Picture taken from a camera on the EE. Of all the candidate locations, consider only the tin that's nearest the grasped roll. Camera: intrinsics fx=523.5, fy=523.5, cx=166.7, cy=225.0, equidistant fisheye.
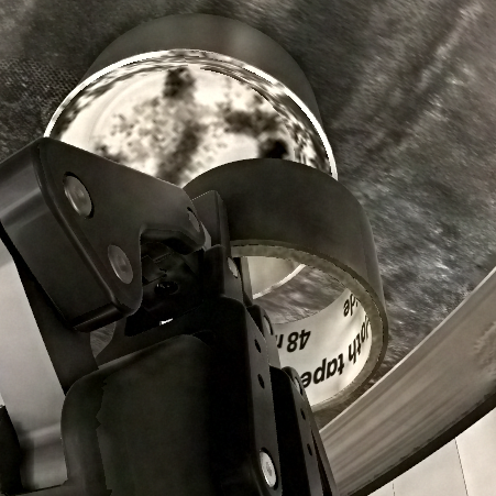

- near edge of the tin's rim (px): (184, 55)
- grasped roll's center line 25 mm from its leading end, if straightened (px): (266, 298)
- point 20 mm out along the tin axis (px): (178, 229)
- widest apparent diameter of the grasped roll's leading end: 216 px
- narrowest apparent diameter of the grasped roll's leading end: 173 px
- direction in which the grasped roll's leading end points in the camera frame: [0.19, -0.57, 0.80]
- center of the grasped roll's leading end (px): (265, 255)
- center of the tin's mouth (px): (184, 199)
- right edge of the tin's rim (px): (331, 208)
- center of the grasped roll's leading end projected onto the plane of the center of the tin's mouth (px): (265, 248)
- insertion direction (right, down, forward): [0.13, -0.58, 0.80]

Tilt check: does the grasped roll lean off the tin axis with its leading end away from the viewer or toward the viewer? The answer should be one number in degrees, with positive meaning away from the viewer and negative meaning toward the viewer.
0
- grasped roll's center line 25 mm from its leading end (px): (262, 297)
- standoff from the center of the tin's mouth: 4.7 mm

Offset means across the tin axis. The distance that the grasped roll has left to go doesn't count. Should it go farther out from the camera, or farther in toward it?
Farther in toward the camera, 21.3 mm.

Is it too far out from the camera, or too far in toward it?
Too far out from the camera, 21.3 mm.
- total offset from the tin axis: 39.4 mm
